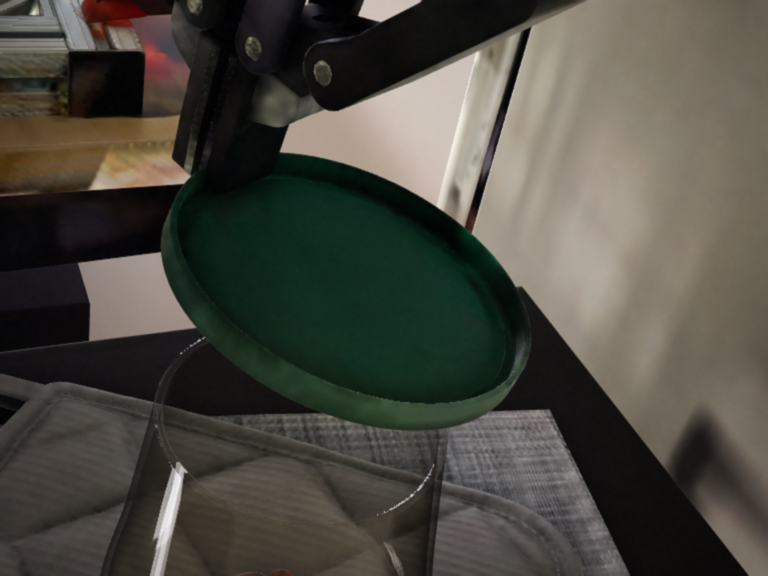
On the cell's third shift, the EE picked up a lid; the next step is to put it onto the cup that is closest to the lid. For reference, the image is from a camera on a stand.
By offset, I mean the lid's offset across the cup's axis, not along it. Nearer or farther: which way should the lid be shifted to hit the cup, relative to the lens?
Nearer

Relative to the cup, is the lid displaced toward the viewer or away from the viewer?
Away from the viewer

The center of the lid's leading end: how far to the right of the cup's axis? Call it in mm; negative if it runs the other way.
4.4

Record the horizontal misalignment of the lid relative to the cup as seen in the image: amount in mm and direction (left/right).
4.4 mm right

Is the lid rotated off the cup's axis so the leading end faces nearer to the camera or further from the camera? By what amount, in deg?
nearer, 2°

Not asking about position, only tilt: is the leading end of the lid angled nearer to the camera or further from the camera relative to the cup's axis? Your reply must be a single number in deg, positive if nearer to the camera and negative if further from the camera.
2

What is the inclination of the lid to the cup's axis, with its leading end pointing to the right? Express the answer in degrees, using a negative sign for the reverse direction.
-13

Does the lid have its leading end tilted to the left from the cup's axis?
yes
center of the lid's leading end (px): (348, 288)
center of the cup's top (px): (303, 413)
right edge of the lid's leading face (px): (521, 358)
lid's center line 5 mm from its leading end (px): (356, 272)
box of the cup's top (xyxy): [152, 317, 448, 531]
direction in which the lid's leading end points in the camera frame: [-0.40, 0.74, 0.54]
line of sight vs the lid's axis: 56°
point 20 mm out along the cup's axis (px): (316, 349)
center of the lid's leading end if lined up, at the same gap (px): (318, 337)
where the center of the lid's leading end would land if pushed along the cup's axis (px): (332, 361)
